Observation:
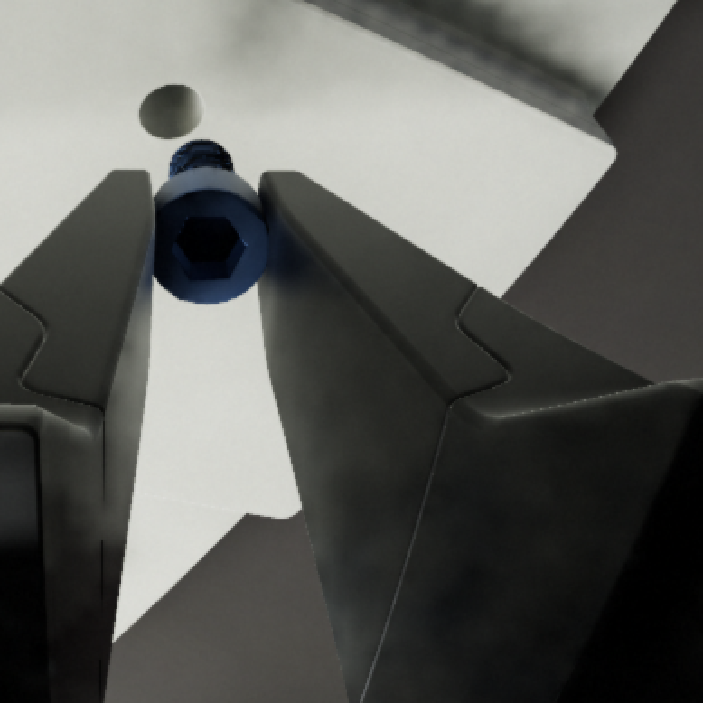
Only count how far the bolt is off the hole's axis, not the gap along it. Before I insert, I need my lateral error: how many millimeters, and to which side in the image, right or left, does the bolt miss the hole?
1.8 mm, right
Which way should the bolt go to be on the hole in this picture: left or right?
left
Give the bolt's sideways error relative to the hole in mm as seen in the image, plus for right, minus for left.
+1.8 mm
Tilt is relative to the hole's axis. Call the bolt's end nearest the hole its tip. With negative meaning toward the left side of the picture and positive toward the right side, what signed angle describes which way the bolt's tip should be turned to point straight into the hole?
-3°
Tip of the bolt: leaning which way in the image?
Right
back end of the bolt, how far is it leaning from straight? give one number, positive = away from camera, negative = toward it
-22°
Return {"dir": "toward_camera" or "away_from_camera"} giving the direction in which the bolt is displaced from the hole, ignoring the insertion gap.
{"dir": "toward_camera"}
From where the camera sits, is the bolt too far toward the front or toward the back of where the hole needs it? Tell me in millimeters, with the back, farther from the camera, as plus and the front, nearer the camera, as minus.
-0.8 mm
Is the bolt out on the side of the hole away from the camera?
No
